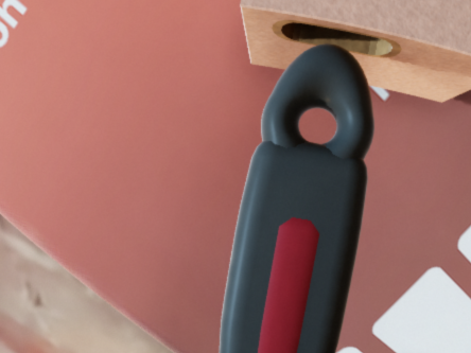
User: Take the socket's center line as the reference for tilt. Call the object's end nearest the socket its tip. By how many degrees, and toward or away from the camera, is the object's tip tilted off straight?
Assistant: 2 degrees, away from the camera.

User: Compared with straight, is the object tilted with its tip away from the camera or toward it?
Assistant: It's tilted with its tip away from the camera.

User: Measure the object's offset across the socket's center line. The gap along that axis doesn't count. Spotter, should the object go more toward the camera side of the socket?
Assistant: No
